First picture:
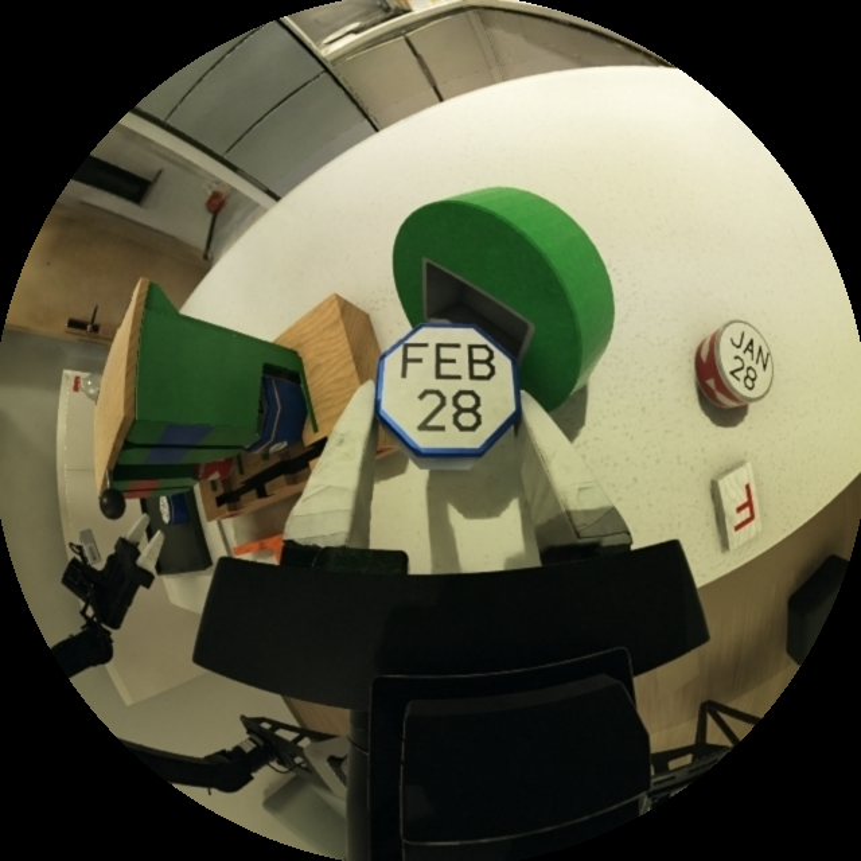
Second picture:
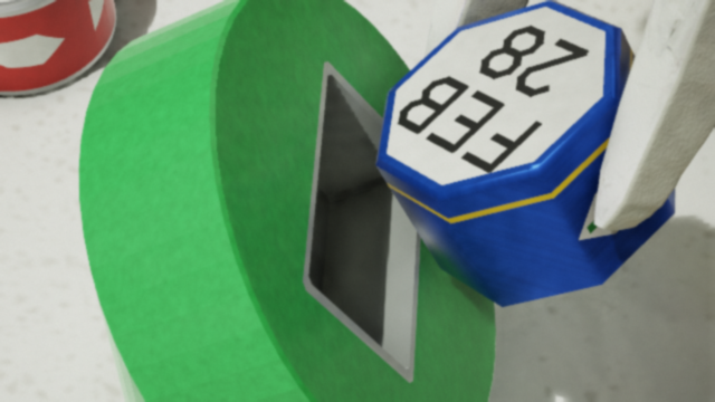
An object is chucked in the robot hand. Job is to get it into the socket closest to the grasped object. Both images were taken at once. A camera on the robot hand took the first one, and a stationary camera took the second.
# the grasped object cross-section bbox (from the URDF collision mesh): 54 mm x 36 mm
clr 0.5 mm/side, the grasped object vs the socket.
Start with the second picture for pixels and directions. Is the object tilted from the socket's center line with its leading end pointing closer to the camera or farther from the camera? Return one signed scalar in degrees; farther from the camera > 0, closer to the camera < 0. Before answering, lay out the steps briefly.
Leading end at (413, 181)
30 mm back along its center line: (541, 148)
If it were straight, that would be at (533, 138)
The difference has a component of 5.0 px farther from the camera
At about 1.8 px/mm, that's 5.0 / 1.8 = 2.8 mm
Its rear end leans asin(2.8 / 30) = 5° that way, so its leading end points closer to the camera
Final answer: -5
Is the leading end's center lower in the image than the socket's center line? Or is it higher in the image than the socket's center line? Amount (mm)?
higher, 4.4 mm
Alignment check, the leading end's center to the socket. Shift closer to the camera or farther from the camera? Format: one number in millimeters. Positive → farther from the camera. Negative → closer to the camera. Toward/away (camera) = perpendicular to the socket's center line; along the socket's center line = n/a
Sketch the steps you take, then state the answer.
The second picture: leading end at (413, 181), socket at (368, 219)
The first picture: leading end at (488, 361), socket at (469, 320)
Let g be the gap along the axis, d the offset away from the second picture's camera, and s the offset downward in the second picture
s ≈ -4.4 mm
In the second picture it looks 12.2 mm out along the axis: 0.88 g + 0.47 d = 12.2
In the first picture it looks 19.8 mm across the axis (down is positive): 0.97 d - 0.25 s = 19.8
Solving: g = 3.6 mm, d = 19.3 mm
Final answer: -19.3
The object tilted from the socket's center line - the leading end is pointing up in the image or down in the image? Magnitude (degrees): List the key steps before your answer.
Leading end at (413, 181)
30 mm back along its center line: (541, 148)
If it were straight, that would be at (533, 138)
The difference has a component of 11.8 px down in the image
At about 4.71 px/mm, that's 11.8 / 4.71 = 2.5 mm
Its rear end leans asin(2.5 / 30) = 5° that way, so its leading end points up in the image
Final answer: up, 5 degrees
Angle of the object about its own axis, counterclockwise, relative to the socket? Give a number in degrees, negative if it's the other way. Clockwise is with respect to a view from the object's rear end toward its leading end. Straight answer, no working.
-7
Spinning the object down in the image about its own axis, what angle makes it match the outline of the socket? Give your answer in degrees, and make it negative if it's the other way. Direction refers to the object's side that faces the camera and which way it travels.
7
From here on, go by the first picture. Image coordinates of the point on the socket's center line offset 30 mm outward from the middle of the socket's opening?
(419, 355)
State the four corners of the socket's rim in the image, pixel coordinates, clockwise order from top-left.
(426, 260), (529, 324), (508, 381), (426, 319)
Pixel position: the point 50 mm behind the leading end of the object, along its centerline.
(406, 437)
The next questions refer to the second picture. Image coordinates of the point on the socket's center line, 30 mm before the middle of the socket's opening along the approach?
(491, 176)
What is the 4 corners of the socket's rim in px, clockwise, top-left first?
(328, 71), (420, 166), (409, 371), (308, 281)
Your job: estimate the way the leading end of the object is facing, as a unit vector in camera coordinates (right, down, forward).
[-0.89, 0.23, 0.38]
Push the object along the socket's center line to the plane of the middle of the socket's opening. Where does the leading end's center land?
(400, 186)
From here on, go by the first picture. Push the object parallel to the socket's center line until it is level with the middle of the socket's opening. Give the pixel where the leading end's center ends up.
(493, 357)
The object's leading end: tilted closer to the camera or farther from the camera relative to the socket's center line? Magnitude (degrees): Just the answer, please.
closer, 6 degrees
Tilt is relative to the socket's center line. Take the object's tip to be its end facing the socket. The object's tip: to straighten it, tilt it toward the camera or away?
Away, by 6°.
